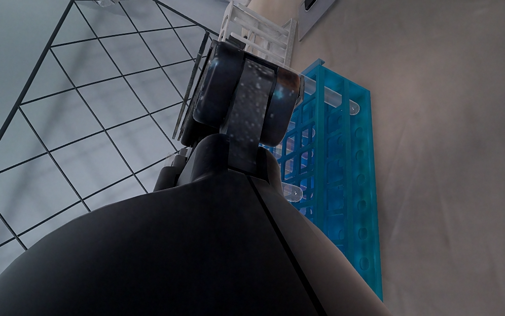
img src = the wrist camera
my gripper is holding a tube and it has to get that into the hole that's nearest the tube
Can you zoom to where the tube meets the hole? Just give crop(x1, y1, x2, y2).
crop(270, 150, 370, 250)
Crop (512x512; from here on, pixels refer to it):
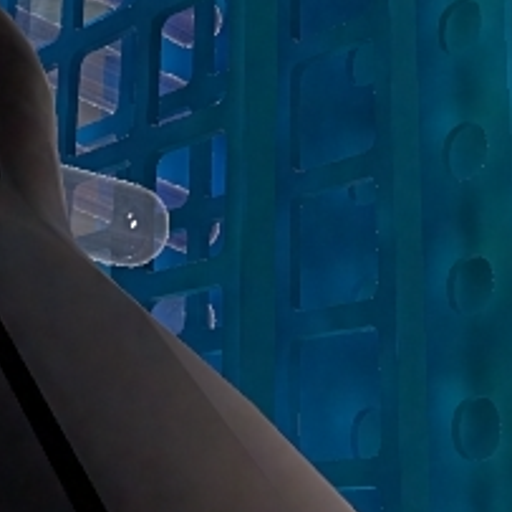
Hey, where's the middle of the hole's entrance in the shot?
[182, 201]
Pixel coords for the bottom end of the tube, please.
[160, 233]
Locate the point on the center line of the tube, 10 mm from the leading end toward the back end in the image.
[104, 219]
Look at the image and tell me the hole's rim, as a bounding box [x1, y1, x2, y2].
[140, 125, 225, 274]
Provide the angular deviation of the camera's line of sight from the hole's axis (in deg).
53
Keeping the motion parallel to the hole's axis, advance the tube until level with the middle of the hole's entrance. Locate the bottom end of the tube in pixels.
[173, 236]
